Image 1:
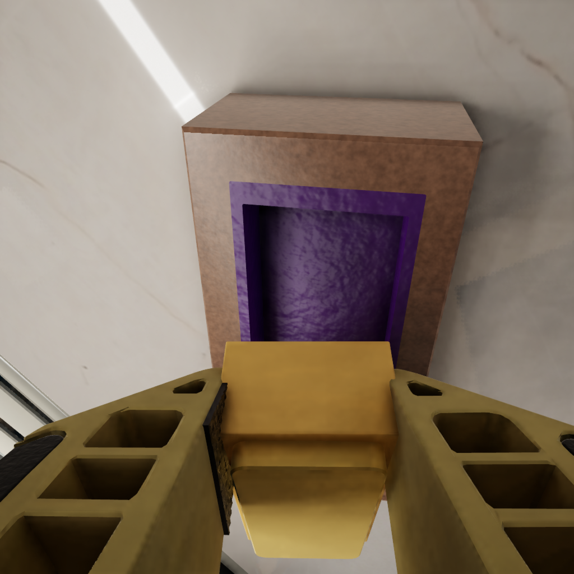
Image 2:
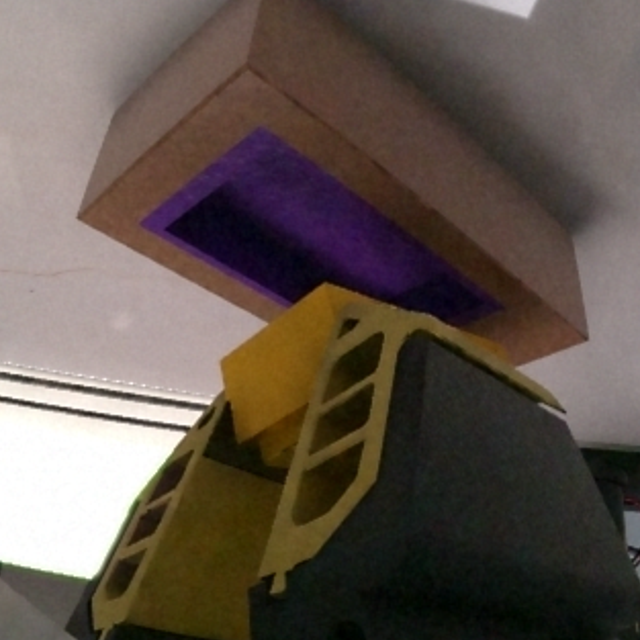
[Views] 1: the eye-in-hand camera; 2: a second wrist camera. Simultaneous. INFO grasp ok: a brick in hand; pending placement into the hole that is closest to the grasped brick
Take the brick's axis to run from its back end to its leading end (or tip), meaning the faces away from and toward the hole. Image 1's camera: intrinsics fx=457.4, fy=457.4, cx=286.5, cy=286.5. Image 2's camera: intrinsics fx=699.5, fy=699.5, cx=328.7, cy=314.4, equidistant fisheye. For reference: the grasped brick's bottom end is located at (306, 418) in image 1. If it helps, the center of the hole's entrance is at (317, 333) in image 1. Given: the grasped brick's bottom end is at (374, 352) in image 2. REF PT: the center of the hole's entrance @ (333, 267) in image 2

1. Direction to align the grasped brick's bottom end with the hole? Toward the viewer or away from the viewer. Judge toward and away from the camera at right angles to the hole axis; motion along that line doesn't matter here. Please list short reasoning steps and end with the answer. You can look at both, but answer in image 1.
Image 1: leading end at (306, 418), hole at (317, 333)
Image 2: leading end at (374, 352), hole at (333, 267)
Let g be the gap along the axis, d the offset away from image 1's camera, and s the offset to the right in image 1
s ≈ 1.6 mm
In image 1 it looks 20.9 mm out along the axis: 0.64 g + 0.77 d - 0.01 s = 20.9
In image 2 it looks 10.5 mm across the axis (right is positive): 0.64 d + 0.77 s = 10.5
Solving: g = 15.3 mm, d = 14.5 mm
=> toward
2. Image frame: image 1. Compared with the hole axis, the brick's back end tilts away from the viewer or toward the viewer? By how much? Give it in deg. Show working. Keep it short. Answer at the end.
If it were straight, the brick would be seen about 50° from end-on
It's seen about 63° from end-on
Its back end leans 63 - 50 = 13° away from the viewer, so its leading end points toward the viewer
=> away, 13°
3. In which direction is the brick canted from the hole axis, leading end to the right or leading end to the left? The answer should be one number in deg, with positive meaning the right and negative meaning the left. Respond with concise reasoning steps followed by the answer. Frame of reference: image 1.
Leading end at (306, 418)
20 mm back along its center line: (307, 504)
If it were straight, that would be at (292, 493)
The difference has a component of 17.8 px to the right
At about 4.75 px/mm, that's 17.8 / 4.75 = 3.7 mm
Its back end leans asin(3.7 / 20) = 11° that way, so its leading end points to the left
=> -11
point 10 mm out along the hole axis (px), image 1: (312, 359)
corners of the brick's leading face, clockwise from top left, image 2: (218, 360), (325, 281), (503, 344), (407, 399)
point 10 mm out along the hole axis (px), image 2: (330, 305)
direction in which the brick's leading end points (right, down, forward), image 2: [-0.22, -0.85, 0.48]
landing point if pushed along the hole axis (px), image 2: (376, 295)
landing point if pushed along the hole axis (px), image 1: (315, 374)
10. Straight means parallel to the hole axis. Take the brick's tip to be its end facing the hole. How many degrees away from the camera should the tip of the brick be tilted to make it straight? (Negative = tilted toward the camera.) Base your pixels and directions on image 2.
3°
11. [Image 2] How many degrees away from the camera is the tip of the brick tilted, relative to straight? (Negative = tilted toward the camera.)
-3°
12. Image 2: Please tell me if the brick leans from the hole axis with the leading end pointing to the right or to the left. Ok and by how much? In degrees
left, 16°
